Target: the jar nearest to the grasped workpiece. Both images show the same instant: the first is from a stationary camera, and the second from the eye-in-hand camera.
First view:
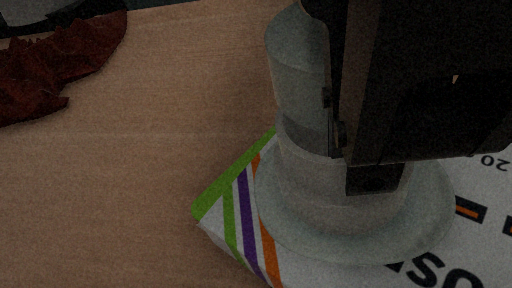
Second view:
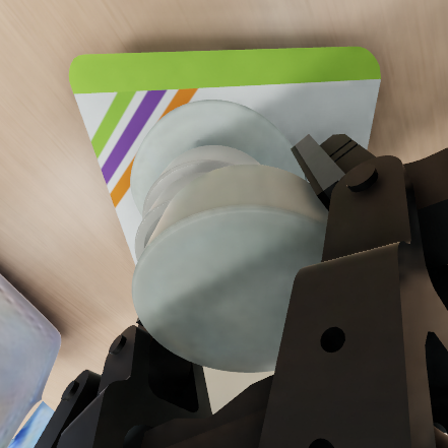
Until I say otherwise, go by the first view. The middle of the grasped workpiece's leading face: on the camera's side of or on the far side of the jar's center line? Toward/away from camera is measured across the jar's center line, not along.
Far side
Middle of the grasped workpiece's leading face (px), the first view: (347, 82)
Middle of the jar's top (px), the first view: (338, 113)
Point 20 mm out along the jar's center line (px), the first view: (337, 62)
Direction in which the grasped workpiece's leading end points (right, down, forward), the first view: [0.19, 0.67, 0.71]
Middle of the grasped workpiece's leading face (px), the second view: (249, 252)
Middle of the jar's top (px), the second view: (205, 260)
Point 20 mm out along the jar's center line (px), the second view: (193, 307)
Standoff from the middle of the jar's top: 2 mm
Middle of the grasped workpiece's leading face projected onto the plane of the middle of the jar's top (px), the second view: (249, 248)
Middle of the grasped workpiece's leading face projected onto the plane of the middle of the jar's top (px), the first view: (347, 86)
